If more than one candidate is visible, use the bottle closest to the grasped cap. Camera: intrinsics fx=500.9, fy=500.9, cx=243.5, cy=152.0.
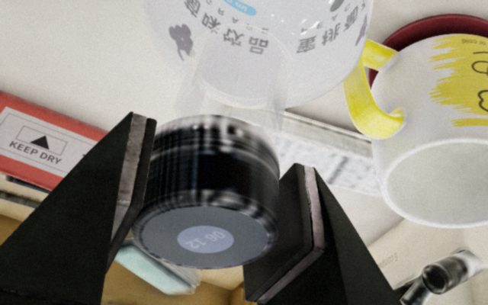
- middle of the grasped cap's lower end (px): [208, 160]
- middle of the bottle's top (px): [226, 120]
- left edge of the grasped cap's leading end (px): [137, 151]
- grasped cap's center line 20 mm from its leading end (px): [205, 238]
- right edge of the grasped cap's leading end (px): [276, 169]
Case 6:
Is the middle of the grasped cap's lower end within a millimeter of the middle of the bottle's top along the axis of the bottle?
no
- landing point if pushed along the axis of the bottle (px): [219, 124]
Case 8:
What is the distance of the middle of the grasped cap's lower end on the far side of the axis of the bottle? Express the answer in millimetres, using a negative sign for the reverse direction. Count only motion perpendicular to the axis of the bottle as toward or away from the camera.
+1.9
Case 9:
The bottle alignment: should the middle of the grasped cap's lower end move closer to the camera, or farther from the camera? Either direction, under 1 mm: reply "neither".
closer
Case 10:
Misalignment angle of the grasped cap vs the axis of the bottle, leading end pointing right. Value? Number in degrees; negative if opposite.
-10
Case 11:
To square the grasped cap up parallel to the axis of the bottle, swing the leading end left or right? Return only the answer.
right
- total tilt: 10°
